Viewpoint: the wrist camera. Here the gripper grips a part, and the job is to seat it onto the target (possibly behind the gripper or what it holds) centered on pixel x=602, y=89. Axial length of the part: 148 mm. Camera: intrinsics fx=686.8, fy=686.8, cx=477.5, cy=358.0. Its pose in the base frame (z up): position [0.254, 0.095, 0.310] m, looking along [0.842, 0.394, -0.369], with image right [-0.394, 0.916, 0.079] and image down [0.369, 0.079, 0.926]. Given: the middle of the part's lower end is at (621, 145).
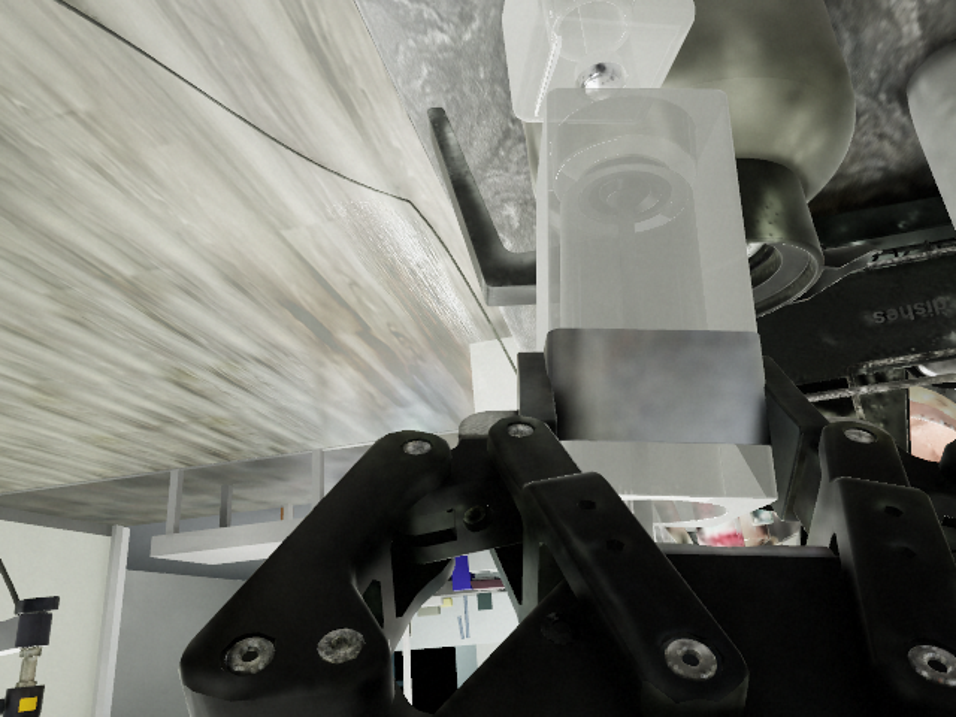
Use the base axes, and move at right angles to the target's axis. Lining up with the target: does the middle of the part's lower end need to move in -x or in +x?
+x
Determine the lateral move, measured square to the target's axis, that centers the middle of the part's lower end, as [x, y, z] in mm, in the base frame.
[4.8, 0.7, 0.0]
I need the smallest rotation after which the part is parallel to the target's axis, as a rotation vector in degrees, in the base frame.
[-5, -3, 0]
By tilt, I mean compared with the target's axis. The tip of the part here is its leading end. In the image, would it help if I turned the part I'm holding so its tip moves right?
No
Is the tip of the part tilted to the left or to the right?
The tip is tilted to the right.
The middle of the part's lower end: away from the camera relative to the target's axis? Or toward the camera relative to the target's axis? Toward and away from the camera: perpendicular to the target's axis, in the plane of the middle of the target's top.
Toward
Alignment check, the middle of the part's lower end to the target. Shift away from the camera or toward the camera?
Away
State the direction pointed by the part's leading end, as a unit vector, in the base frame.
[-0.06, 0.09, -0.99]
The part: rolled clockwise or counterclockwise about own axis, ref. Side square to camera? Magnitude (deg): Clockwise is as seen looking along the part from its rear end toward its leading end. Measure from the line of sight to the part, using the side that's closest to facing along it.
Clockwise, 12°
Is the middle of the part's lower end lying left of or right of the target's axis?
Right
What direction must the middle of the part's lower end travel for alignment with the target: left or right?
Left
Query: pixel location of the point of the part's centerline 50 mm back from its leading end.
(630, 301)
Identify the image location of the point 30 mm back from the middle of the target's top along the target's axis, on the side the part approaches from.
(617, 169)
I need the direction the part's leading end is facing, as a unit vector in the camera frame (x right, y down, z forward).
[0.03, -0.93, 0.36]
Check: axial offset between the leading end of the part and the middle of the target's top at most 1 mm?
No
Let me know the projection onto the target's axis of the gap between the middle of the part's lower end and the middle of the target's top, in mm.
25.1 mm
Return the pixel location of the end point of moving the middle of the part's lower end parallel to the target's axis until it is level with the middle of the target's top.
(608, 78)
